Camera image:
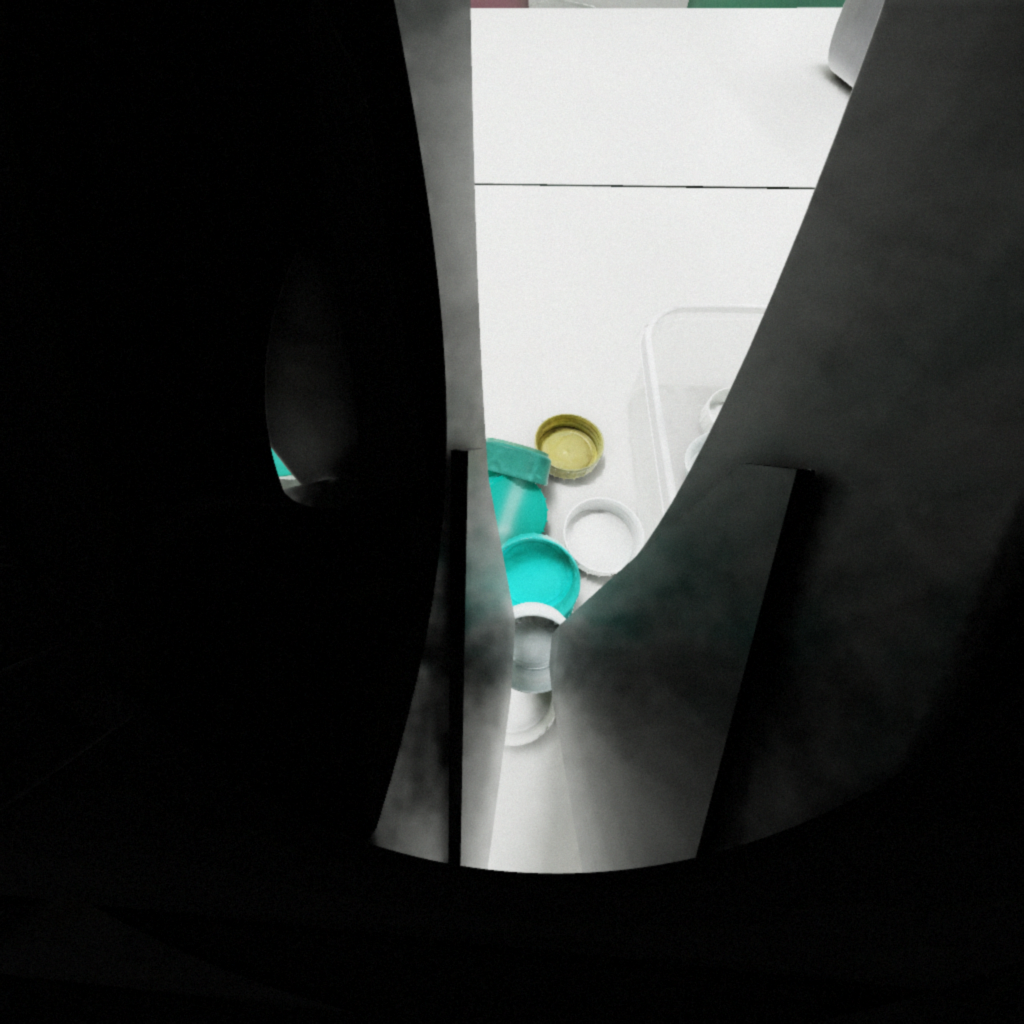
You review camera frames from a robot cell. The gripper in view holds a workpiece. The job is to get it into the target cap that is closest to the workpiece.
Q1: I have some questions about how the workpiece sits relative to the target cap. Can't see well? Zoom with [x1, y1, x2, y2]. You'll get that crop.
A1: [430, 490, 630, 690]
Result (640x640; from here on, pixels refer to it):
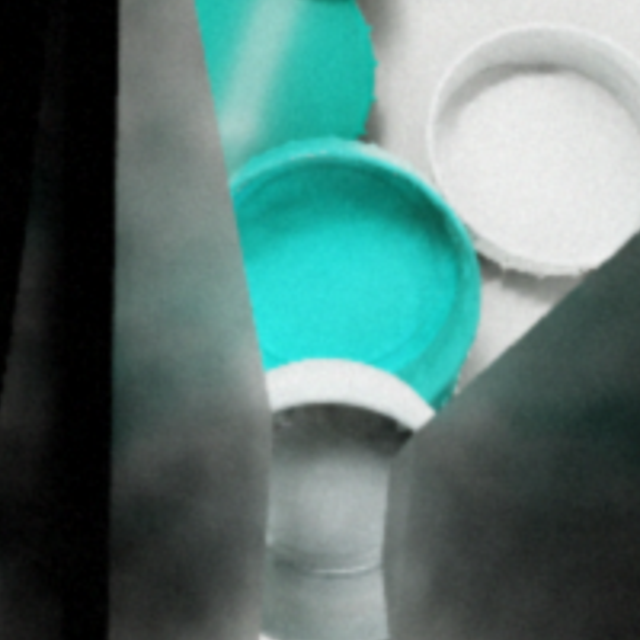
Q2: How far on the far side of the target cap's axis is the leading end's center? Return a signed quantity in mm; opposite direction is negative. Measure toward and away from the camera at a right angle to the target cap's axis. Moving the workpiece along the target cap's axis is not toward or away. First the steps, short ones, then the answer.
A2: Leading end at (328,466), target cap at (327,300)
Gap along the axis ≈ 29.5 mm
Pushed straight in, it lands at (328,335)
Its miss has a component of 34.7 px to the far side
Scale that way ≈ 6.92 px/mm
Offset = 34.7 / 6.92 = 5.0 mm
So: 5.0
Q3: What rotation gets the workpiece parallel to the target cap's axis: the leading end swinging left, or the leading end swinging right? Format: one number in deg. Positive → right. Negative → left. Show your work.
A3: Leading end at (328,466)
10 mm back along its center line: (327,527)
If it were straight, that would be at (328,527)
The difference has a component of 0.5 px left
At about 10.43 px/mm, that's 0.5 / 10.43 = 0.0 mm
Its rear end leans asin(0.0 / 10) = 0° that way
So: 0
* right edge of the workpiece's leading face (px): (453,469)
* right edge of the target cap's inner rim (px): (477,303)
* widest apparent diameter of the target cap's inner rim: 290 px
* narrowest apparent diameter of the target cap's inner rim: 269 px
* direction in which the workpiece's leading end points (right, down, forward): [0.07, -0.21, 0.98]
